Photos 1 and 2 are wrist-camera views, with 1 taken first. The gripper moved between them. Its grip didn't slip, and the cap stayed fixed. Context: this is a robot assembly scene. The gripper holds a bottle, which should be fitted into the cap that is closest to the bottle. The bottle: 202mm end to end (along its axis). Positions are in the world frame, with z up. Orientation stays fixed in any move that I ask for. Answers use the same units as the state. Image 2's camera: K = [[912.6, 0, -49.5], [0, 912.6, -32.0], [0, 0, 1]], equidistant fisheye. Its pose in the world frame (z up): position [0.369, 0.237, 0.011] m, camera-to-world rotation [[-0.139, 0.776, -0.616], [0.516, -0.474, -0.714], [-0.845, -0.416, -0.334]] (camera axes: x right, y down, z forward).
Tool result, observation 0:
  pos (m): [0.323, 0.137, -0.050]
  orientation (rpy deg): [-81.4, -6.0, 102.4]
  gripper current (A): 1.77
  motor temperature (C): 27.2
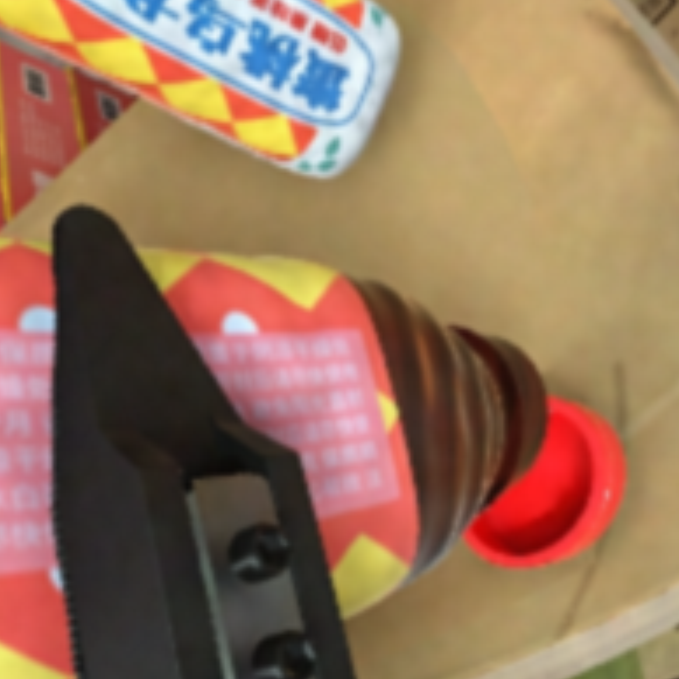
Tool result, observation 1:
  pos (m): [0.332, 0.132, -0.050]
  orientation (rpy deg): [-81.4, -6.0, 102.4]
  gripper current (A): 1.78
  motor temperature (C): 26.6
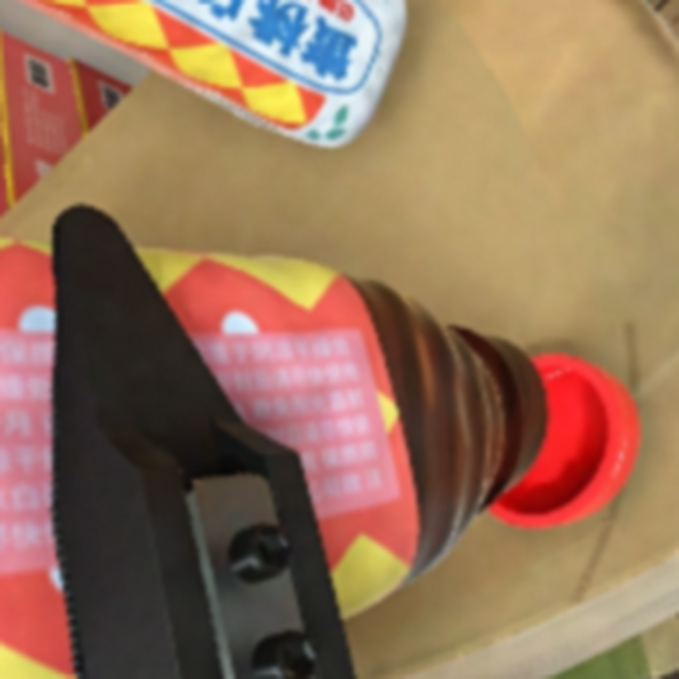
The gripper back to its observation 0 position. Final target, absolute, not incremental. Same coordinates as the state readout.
[0.323, 0.137, -0.050]

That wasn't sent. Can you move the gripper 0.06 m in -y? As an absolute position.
[0.332, 0.072, -0.050]

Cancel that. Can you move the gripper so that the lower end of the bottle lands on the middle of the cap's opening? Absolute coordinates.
[0.335, 0.132, -0.082]

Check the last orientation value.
[-81.4, -6.0, 102.4]
